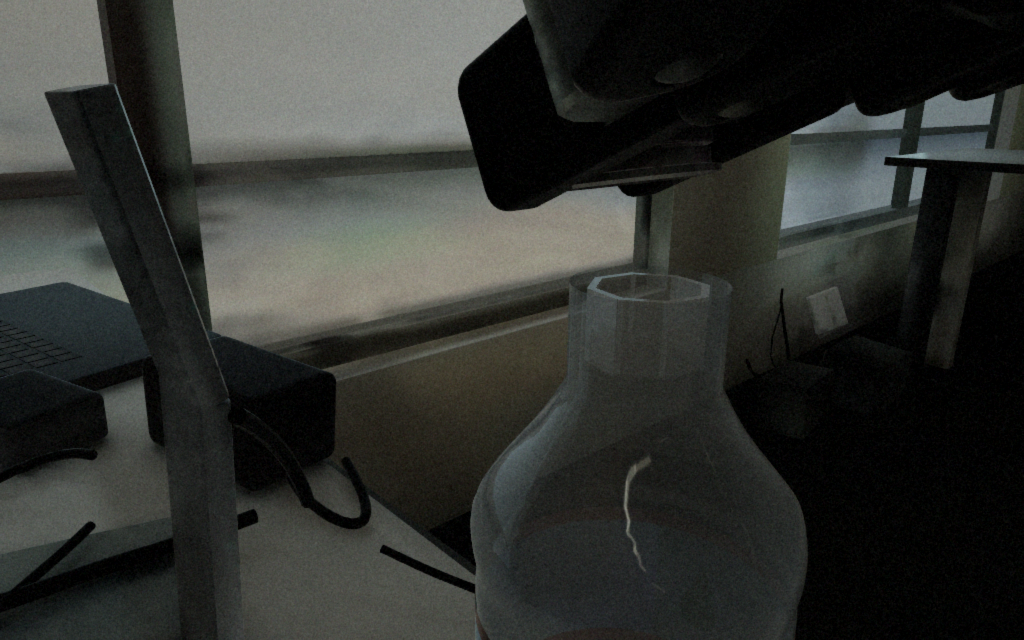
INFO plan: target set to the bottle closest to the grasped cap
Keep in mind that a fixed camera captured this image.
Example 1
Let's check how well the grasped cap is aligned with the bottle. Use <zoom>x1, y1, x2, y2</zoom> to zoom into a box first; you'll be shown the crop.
<zoom>470, 80, 770, 380</zoom>
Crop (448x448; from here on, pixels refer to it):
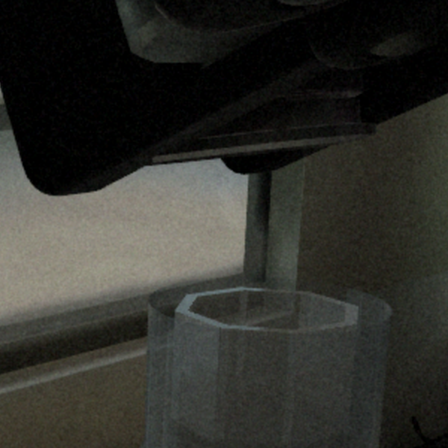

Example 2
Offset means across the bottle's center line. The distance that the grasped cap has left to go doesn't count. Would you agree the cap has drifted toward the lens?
Yes

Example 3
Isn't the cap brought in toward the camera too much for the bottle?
Yes

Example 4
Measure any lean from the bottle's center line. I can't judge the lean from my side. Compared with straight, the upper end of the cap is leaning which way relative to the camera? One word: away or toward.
away

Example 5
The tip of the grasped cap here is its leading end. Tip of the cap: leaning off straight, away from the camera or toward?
Toward
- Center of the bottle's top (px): (267, 308)
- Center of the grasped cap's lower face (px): (234, 155)
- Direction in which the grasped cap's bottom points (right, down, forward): [0.11, 0.98, 0.15]
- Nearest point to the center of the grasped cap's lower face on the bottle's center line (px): (277, 145)
